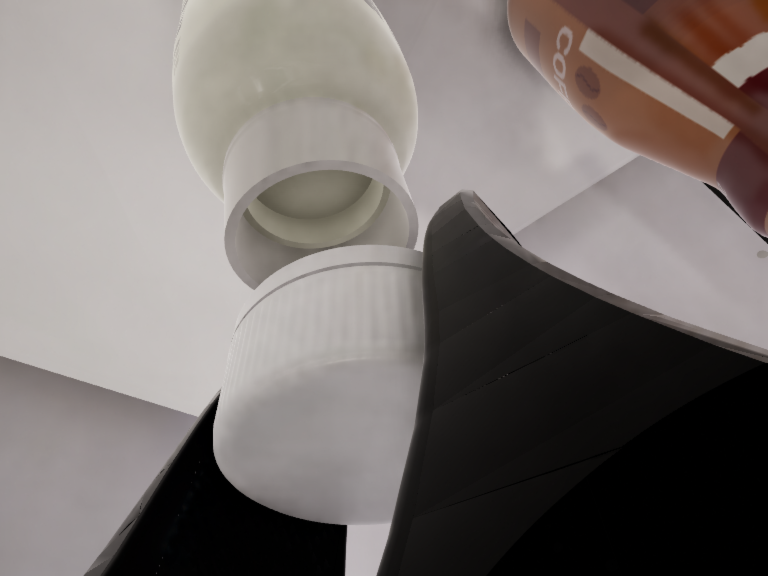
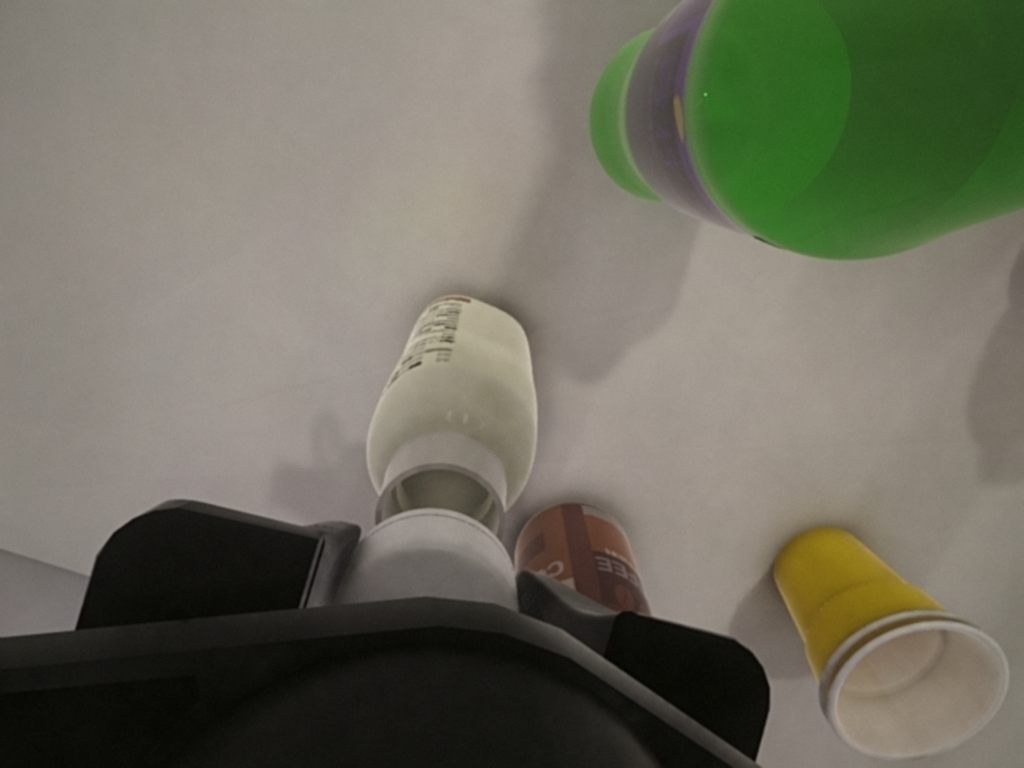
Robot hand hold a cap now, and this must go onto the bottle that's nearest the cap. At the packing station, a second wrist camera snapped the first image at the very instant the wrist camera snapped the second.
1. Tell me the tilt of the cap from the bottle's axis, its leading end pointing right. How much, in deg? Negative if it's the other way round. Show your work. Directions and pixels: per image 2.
Leading end at (430, 590)
10 mm back along its center line: (427, 613)
If it were straight, that would be at (425, 621)
The difference has a component of 0.8 px right
At about 4.75 px/mm, that's 0.8 / 4.75 = 0.2 mm
Its rear end leans asin(0.2 / 10) = 1° that way, so its leading end points left
Answer: -1
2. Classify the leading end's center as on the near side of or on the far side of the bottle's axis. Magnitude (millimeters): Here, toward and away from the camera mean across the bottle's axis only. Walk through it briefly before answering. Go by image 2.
Image 2: leading end at (430, 590), bottle at (440, 521)
Image 1: leading end at (368, 351), bottle at (325, 243)
Let g be the gap along the axis, d the offset away from image 2's camera, and s the offset to the right in image 2
s ≈ 0.0 mm
In image 2 it looks 15.5 mm out along the axis: 0.54 g + 0.84 d = 15.5
In image 1 it looks 3.3 mm across the axis (right is positive): 0.74 d + 0.67 s = 3.3
Solving: g = 21.8 mm, d = 4.5 mm
Answer: Far side, 4.5 mm
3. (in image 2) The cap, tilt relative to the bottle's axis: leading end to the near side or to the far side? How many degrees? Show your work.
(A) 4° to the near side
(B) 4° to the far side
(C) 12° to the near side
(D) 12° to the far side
Leading end at (430, 590)
10 mm back along its center line: (427, 613)
If it were straight, that would be at (425, 621)
The difference has a component of 7.7 px to the near side
At about 3.83 px/mm, that's 7.7 / 3.83 = 2.0 mm
Its rear end leans asin(2.0 / 10) = 12° that way, so its leading end points to the far side
Answer: D
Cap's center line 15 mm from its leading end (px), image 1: (372, 441)
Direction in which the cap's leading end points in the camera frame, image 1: [-0.06, -0.65, 0.76]
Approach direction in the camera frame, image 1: [-0.20, -0.73, 0.65]
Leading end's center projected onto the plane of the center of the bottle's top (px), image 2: (438, 535)
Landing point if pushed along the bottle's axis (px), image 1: (345, 252)
